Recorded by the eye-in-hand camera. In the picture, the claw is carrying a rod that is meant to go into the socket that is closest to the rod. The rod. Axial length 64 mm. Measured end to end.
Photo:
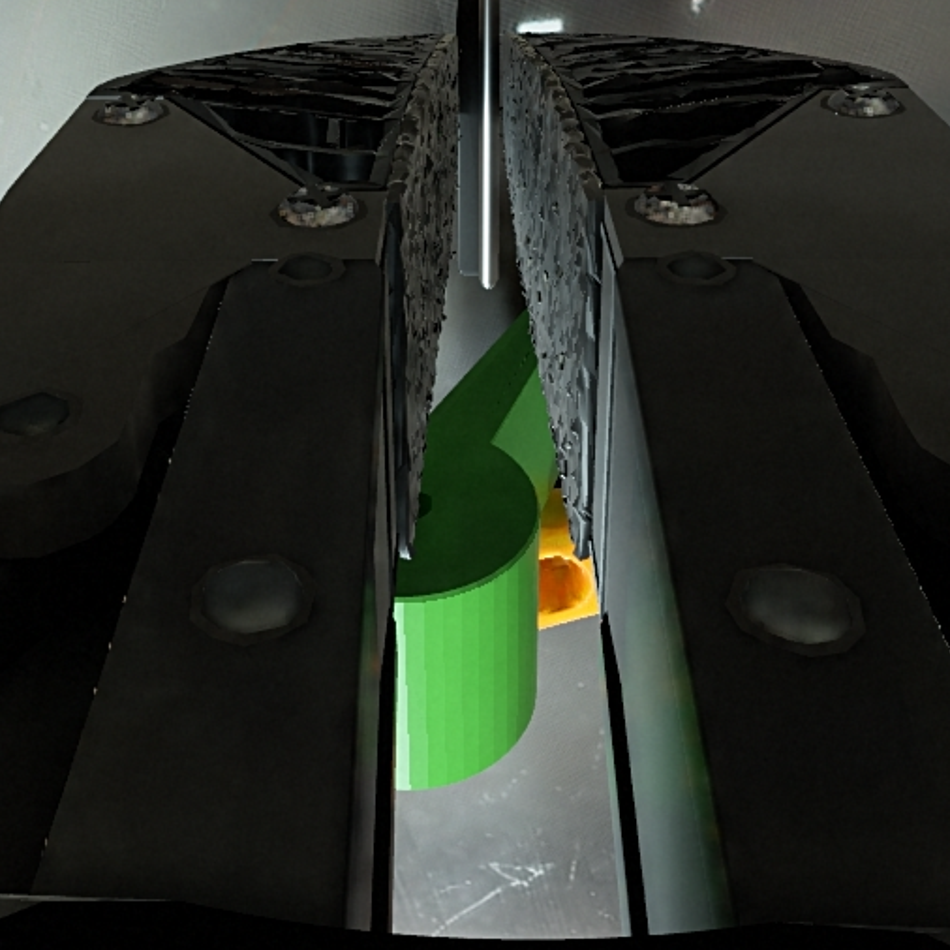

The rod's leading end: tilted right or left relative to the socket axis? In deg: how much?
Left, 0.4°
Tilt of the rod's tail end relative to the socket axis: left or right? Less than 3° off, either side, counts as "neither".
neither
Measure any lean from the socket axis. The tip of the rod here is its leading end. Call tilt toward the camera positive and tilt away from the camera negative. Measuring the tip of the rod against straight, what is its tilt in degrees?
-2.0°
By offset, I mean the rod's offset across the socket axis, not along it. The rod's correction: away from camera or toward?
Toward the camera.
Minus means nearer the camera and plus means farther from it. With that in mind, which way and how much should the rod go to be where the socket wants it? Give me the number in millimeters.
-7 mm
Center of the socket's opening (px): (402, 501)
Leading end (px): (478, 283)
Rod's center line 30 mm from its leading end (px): (479, 58)
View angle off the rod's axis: 59.6°
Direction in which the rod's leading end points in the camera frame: [0.03, 0.90, 0.44]
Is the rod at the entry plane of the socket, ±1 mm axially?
No
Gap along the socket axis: 28 mm
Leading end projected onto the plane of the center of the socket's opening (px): (479, 467)
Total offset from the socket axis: 12 mm
